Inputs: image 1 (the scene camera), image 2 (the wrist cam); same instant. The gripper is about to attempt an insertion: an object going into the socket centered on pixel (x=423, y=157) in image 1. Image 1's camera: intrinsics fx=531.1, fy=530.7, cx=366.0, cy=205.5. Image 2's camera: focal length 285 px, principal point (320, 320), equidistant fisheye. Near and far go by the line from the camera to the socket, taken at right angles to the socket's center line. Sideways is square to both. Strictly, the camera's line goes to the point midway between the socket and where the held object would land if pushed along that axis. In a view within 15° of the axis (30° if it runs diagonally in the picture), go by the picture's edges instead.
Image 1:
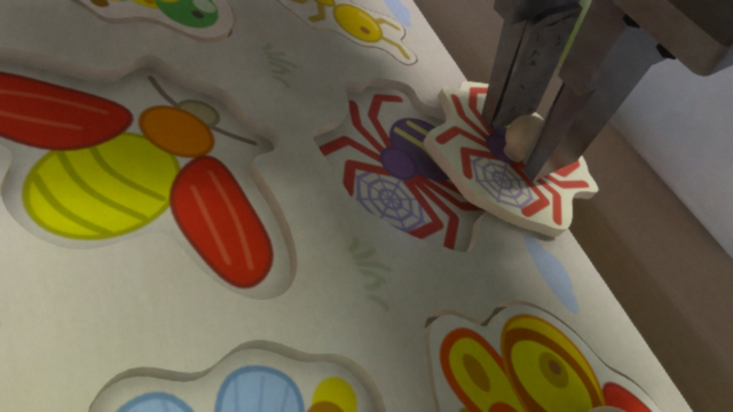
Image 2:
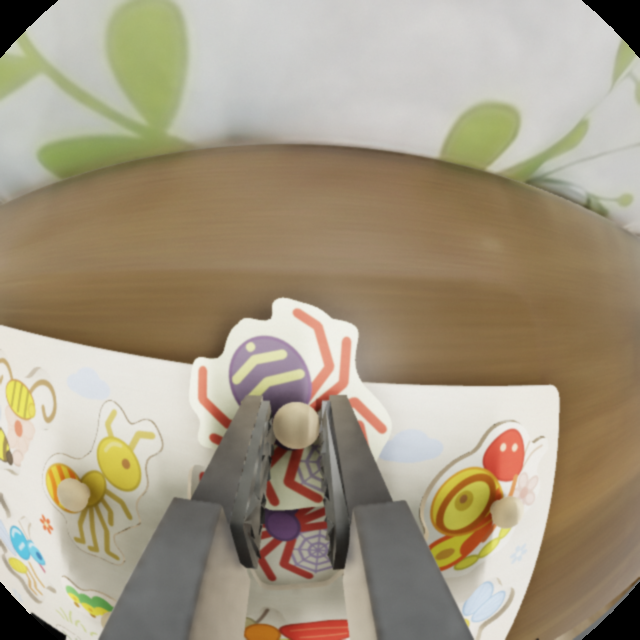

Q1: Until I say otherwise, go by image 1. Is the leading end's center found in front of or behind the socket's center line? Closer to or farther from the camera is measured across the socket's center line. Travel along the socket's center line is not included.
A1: Behind
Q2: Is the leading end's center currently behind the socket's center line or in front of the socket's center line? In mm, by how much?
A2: Behind, 30.1 mm
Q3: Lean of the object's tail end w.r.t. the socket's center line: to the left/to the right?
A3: Left
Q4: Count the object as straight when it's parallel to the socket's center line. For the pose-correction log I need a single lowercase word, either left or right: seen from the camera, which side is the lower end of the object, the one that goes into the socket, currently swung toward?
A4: right
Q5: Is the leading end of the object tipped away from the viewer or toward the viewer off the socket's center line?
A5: Away
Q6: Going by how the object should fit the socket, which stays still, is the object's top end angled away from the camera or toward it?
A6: The top end is angled 2 degrees toward the camera.
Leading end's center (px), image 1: (510, 156)
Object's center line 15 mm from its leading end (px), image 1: (540, 121)
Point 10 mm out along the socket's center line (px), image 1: (443, 131)
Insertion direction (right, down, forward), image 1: [-0.47, 0.61, 0.64]
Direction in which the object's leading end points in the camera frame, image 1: [-0.42, 0.62, 0.66]
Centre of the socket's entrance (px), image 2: (284, 514)
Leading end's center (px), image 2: (291, 407)
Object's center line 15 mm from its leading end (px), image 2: (288, 413)
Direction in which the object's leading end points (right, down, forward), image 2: [-0.05, 0.21, 0.98]
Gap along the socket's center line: 2.3 mm
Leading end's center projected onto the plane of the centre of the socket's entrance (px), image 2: (291, 407)
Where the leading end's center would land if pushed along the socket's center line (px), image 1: (505, 161)
